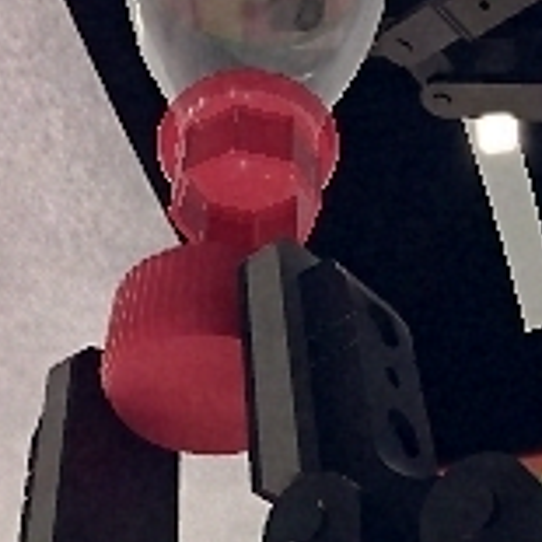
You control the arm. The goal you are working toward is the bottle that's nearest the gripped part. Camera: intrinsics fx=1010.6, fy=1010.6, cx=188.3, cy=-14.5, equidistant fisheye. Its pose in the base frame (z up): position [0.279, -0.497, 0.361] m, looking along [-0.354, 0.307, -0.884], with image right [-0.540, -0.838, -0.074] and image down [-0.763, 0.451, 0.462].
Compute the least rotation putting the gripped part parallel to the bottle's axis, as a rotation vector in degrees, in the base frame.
[0, 0, 0]

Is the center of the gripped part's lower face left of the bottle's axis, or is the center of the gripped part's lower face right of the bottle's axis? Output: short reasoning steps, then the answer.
Leading end at (214,316), bottle at (244,209)
Gap along the axis ≈ 21.0 mm
Pushed straight on, it lands at (221,224)
Its miss has a component of 22.5 px left
Scale that way ≈ 6.14 px/mm
Offset = 22.5 / 6.14 = 3.7 mm
Final answer: Left

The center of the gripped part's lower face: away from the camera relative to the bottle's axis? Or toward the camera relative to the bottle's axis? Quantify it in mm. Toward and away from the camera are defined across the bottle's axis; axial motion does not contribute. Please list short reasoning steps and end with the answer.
Leading end at (214,316), bottle at (244,209)
Gap along the axis ≈ 21.0 mm
Pushed straight on, it lands at (221,224)
Its miss has a component of 16.4 px away from the camera
Scale that way ≈ 4.62 px/mm
Offset = 16.4 / 4.62 = 3.5 mm
Final answer: Away, 3.5 mm

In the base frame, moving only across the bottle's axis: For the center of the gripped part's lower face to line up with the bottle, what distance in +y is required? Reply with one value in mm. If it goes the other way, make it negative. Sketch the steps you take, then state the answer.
Move right ≈ 3.7 mm, along [-0.56, -0.83, 0.00]
Move away from the camera ≈ -3.5 mm, along [-0.83, 0.56, 0.00]
y: 3.7 × -0.83 + -3.5 × 0.56 = -5.0 mm
Final answer: -5.0

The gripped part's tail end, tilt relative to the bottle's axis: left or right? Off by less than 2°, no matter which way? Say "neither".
neither

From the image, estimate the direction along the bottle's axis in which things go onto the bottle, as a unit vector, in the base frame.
[0.00, 0.00, -1.00]

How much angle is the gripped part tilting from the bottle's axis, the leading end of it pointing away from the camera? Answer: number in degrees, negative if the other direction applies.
0
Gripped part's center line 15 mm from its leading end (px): (208,394)
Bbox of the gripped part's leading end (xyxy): [112, 242, 317, 381]
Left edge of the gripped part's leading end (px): (112,309)
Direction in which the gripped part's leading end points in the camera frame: [0.07, -0.47, 0.88]
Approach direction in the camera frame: [0.07, -0.46, 0.88]
